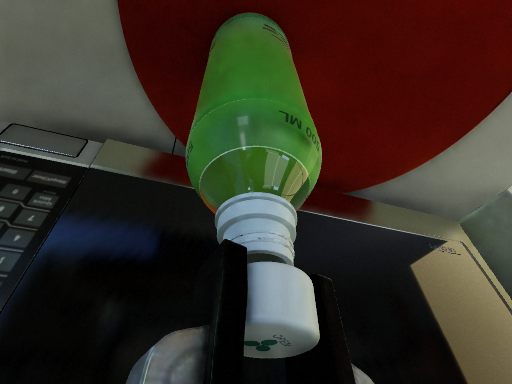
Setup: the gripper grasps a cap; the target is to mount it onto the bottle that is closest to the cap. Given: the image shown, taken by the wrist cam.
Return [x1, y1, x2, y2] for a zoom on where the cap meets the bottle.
[190, 200, 330, 340]
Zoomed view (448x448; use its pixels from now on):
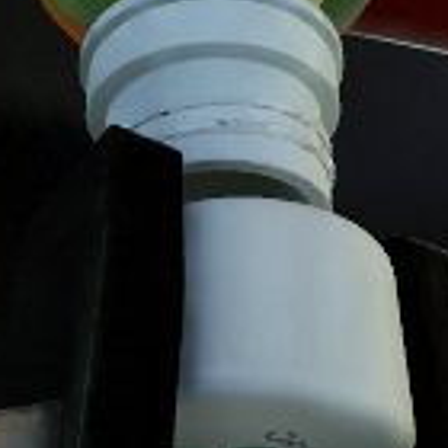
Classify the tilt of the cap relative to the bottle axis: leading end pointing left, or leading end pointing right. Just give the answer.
right
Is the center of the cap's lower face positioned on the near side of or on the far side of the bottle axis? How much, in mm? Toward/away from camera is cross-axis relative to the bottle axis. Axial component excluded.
near side, 0.2 mm
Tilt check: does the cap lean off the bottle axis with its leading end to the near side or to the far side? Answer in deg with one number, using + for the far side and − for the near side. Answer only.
3.8
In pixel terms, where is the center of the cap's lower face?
(244, 273)
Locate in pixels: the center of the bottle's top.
(216, 222)
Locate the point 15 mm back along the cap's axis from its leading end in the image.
(245, 429)
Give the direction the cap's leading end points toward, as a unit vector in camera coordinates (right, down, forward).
[0.02, -0.67, 0.74]
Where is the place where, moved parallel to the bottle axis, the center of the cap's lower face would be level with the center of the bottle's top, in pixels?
(241, 220)
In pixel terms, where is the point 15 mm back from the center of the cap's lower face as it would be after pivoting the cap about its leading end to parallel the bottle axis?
(253, 432)
